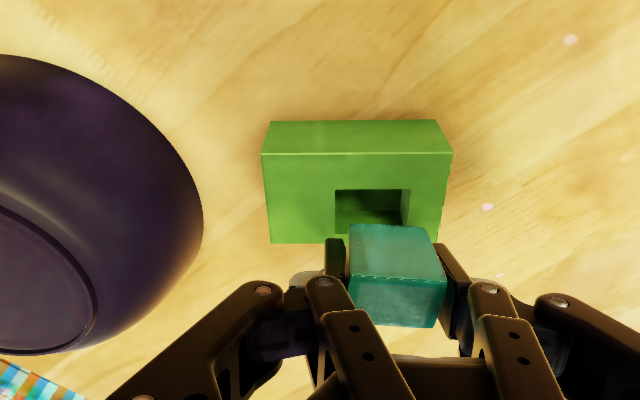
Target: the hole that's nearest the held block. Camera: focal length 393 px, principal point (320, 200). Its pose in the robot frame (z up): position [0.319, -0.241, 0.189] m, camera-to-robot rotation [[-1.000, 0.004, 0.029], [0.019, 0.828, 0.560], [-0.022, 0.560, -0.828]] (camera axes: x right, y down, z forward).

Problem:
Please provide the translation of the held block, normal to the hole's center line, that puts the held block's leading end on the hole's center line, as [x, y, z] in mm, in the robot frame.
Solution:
[3.1, -1.6, 0.0]
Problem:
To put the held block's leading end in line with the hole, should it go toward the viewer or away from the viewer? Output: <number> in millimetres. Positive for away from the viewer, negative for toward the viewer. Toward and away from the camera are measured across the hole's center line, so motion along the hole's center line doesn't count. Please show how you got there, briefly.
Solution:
Leading end at (383, 247), hole at (371, 212)
Gap along the axis ≈ 23.6 mm
Pushed straight in, it lands at (377, 215)
Its miss has a component of 3.5 px away from the viewer
Scale that way ≈ 1.68 px/mm
Offset = 3.5 / 1.68 = 2.1 mm
Answer: -2.1
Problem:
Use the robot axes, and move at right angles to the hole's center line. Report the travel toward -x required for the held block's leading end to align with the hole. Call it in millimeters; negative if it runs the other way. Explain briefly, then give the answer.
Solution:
Move to the right ≈ -2.8 mm, along [-0.98, -0.18, 0.00]
Move away from the viewer ≈ -2.1 mm, along [-0.18, 0.98, 0.00]
x: -2.8 × -0.98 + -2.1 × -0.18 = 3.1 mm
Answer: -3.1
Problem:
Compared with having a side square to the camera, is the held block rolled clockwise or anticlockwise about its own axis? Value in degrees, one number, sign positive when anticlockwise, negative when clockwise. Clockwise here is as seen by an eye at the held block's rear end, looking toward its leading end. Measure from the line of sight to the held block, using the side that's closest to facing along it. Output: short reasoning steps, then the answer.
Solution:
Across its leading end, its midline runs from (345, 245) to (421, 250)
Square to the camera, that would run from (345, 253) to (422, 241)
So it's rolled about 16° clockwise
Answer: -16
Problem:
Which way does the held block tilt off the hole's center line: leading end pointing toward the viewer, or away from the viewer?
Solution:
away
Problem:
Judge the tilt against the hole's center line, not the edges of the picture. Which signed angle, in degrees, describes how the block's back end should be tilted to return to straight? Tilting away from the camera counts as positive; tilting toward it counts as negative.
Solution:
+4°
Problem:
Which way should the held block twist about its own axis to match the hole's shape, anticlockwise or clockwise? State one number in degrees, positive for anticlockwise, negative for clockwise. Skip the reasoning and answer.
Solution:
5
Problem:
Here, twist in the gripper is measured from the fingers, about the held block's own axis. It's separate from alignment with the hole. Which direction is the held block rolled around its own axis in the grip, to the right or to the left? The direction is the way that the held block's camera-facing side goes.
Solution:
right
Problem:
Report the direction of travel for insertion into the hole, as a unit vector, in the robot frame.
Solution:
[0.00, 0.00, -1.00]
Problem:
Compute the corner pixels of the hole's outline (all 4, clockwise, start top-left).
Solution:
(334, 189), (411, 188), (405, 234), (334, 234)
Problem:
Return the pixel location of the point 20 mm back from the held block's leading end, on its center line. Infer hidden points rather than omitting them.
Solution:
(388, 279)
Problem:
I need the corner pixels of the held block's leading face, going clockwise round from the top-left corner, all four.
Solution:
(348, 220), (427, 226), (416, 273), (342, 267)
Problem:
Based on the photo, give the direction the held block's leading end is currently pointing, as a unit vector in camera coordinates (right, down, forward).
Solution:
[0.03, -0.50, 0.87]
